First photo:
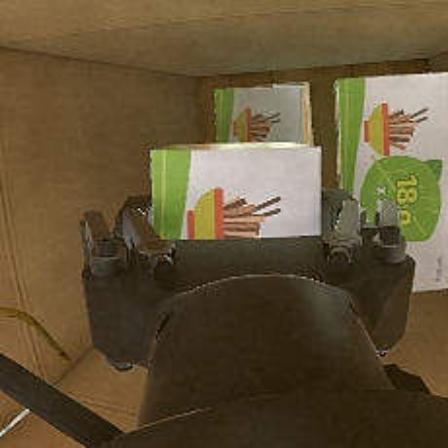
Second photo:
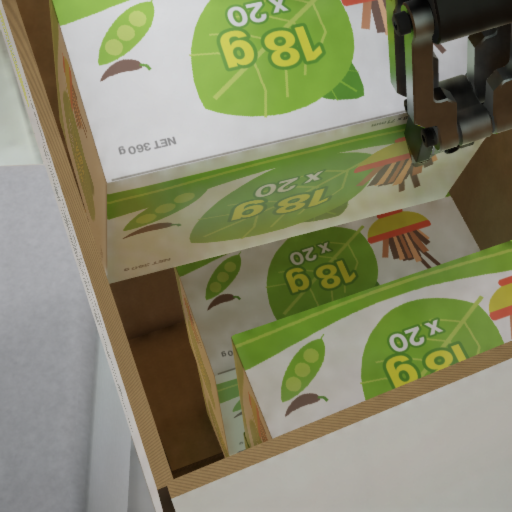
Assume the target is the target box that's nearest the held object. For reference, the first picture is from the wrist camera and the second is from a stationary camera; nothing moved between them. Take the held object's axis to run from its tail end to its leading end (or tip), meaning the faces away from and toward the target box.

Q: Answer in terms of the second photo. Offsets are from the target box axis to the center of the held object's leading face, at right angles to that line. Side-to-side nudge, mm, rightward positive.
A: 32.3 mm

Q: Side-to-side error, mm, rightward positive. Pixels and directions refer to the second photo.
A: -32.3 mm

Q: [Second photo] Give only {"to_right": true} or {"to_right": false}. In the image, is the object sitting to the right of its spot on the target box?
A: {"to_right": false}

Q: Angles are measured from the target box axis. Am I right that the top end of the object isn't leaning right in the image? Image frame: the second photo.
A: No

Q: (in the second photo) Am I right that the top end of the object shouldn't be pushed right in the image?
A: Yes

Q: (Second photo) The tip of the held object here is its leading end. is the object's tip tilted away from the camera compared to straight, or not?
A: yes

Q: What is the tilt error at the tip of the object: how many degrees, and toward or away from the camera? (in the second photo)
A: 12° away from the camera

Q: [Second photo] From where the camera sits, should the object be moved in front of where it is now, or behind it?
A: behind

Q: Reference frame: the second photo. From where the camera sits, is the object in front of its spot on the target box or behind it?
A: in front
